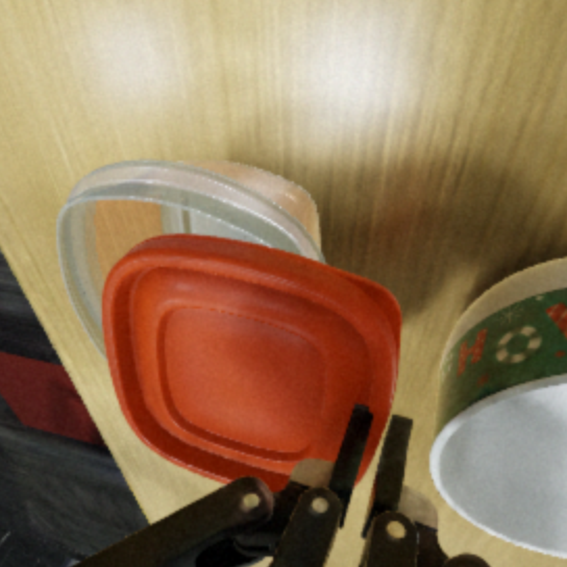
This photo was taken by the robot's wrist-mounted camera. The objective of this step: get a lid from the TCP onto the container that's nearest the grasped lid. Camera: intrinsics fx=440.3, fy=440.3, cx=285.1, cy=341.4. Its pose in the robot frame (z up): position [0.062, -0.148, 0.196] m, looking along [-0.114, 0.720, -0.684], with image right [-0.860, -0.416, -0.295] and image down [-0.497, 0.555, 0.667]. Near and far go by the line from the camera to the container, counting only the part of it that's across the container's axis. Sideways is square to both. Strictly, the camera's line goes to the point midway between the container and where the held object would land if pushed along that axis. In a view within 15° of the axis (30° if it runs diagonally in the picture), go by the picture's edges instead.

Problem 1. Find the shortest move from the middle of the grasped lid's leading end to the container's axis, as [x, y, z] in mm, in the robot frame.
[34.0, 8.8, 0.0]

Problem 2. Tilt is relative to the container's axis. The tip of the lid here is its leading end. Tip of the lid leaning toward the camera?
No

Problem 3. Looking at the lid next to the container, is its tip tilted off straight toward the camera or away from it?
Its tip is tilted off away from the camera.

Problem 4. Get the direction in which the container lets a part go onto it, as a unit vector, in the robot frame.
[0.00, 0.00, -1.00]

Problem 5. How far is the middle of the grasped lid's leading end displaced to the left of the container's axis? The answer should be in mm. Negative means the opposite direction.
-34

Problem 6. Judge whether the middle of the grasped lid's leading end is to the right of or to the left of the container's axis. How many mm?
right, 34 mm

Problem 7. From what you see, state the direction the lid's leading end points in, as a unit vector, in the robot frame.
[-0.08, 0.14, -0.99]

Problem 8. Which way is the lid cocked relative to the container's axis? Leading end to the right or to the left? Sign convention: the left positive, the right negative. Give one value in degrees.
-4.7

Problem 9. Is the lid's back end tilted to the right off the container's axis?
no
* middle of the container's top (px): [182, 325]
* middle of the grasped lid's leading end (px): [250, 375]
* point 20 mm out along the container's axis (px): [159, 358]
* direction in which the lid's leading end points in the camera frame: [0.30, -0.54, 0.79]
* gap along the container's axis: 12 mm
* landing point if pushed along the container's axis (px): [260, 354]
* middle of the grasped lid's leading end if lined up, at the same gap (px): [169, 344]
